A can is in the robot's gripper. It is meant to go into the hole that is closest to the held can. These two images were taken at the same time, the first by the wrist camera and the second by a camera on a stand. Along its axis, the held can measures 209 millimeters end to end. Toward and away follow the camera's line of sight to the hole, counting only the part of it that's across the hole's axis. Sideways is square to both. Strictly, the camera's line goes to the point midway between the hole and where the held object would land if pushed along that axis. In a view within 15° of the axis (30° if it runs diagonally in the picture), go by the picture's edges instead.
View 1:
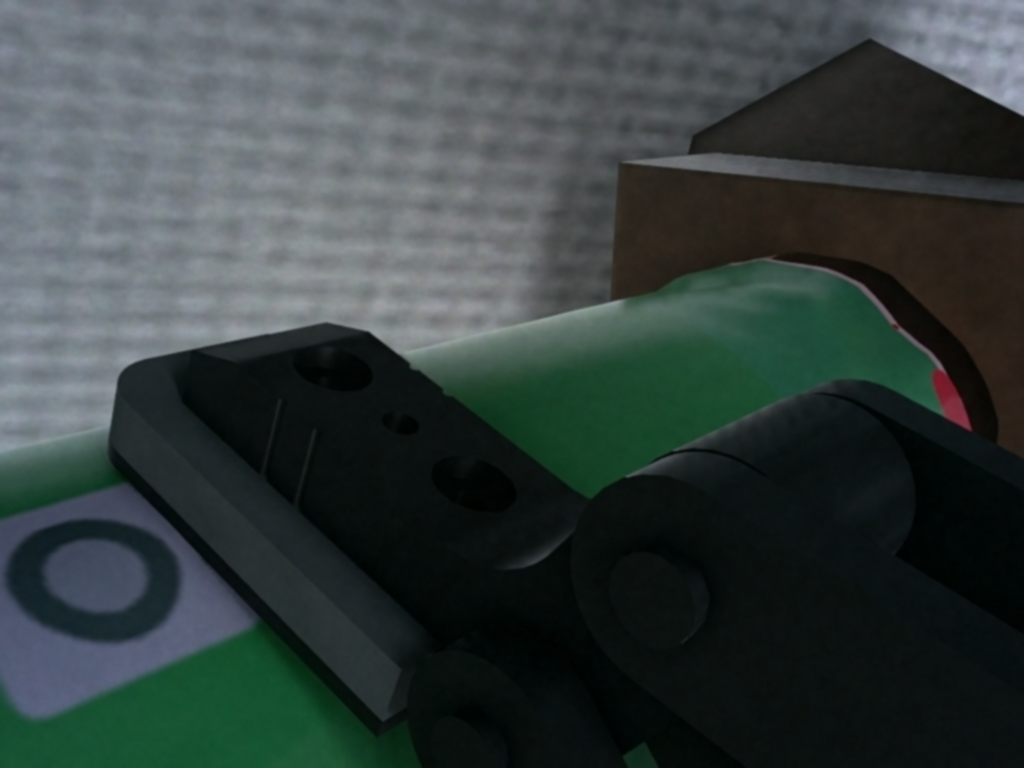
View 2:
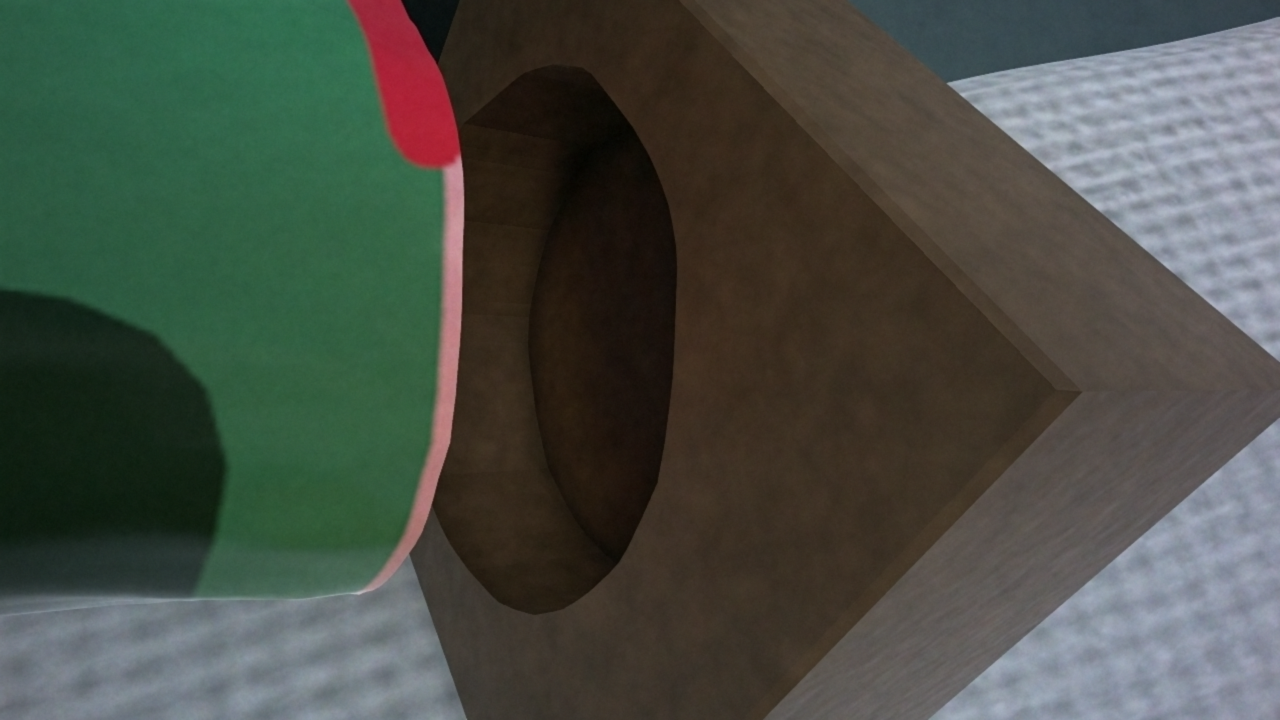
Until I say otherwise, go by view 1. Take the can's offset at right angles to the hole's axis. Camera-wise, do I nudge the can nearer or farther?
farther
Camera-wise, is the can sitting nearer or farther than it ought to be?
nearer
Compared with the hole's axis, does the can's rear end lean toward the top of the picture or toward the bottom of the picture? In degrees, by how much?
1 deg up
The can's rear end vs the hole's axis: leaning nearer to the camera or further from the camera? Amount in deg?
1 deg further
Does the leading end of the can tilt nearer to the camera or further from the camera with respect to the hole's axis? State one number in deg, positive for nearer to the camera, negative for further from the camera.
1
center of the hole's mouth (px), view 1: (806, 431)
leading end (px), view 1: (776, 449)
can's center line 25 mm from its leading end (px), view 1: (710, 483)
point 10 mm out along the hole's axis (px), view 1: (786, 443)
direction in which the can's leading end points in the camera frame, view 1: [0.63, -0.19, 0.75]
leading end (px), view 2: (350, 293)
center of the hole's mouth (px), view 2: (512, 338)
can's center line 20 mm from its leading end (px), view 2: (173, 285)
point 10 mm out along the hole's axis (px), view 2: (446, 336)
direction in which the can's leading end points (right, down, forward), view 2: [0.81, 0.00, 0.59]
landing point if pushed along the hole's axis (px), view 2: (513, 303)
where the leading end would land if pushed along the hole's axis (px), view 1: (825, 420)
